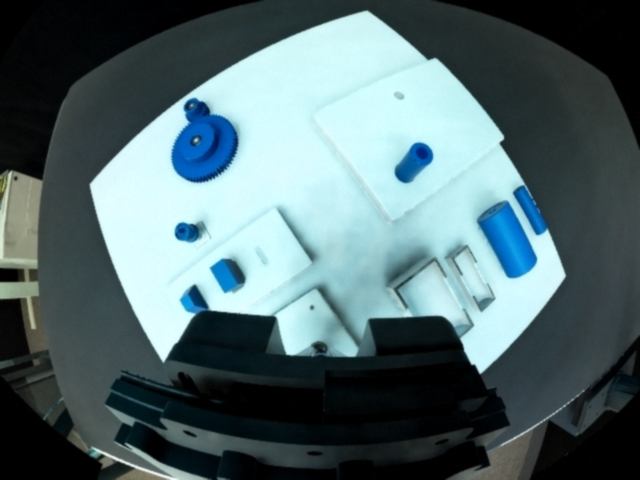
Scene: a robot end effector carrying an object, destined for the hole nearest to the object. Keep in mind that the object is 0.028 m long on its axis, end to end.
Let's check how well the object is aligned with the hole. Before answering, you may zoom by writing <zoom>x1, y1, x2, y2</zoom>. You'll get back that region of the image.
<zoom>270, 300, 370, 400</zoom>
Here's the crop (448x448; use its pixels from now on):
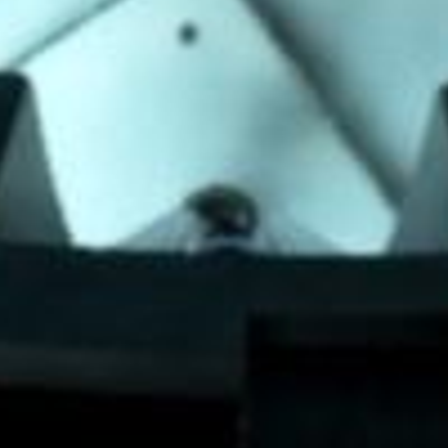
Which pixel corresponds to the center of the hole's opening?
(218, 220)
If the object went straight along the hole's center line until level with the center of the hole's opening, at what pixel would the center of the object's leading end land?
(227, 241)
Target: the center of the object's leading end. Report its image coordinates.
(227, 245)
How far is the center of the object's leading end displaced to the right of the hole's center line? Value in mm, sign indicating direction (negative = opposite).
1.7
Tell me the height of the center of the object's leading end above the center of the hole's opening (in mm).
1.8
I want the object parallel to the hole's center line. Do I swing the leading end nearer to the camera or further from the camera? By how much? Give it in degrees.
Can't tell exactly from this view: probably between 31 degrees nearer and 9 degrees further. A closer look or another angle would help.
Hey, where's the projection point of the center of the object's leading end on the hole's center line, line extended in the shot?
(217, 223)
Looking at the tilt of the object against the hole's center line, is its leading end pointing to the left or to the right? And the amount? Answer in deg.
Hard to tell from this view: somewhere between 20 degrees left and 17 degrees right. I'd look again from closer, or from another side.
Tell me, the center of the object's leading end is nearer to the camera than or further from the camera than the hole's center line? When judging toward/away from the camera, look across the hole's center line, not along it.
Further
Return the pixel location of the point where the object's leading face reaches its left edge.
(201, 244)
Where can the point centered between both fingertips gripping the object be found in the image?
(223, 233)
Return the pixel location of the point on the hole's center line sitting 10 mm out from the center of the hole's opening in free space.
(217, 241)
